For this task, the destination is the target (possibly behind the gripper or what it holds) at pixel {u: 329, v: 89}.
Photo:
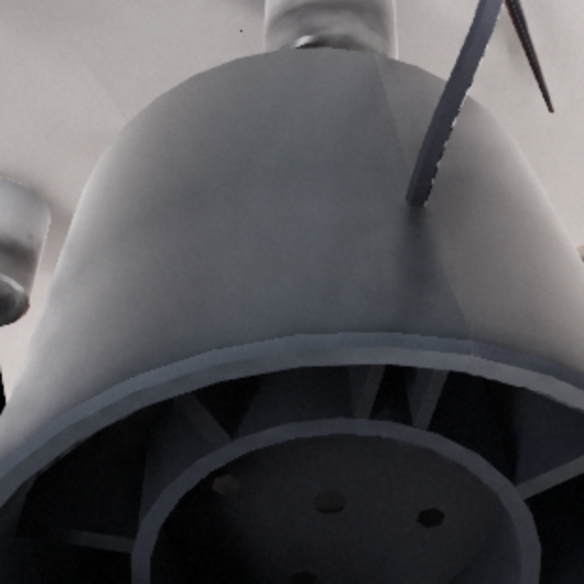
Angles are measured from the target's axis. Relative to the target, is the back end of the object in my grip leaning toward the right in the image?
Yes
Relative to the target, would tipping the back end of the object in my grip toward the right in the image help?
No
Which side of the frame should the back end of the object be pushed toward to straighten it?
Left
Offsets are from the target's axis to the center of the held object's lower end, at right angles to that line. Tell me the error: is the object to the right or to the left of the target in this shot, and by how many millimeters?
To the left, 2 millimeters
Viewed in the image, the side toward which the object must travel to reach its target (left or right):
Right
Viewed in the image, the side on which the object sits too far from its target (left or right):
Left
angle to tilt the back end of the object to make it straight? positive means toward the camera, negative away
-20.7°
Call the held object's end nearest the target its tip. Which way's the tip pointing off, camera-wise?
Away from the camera.
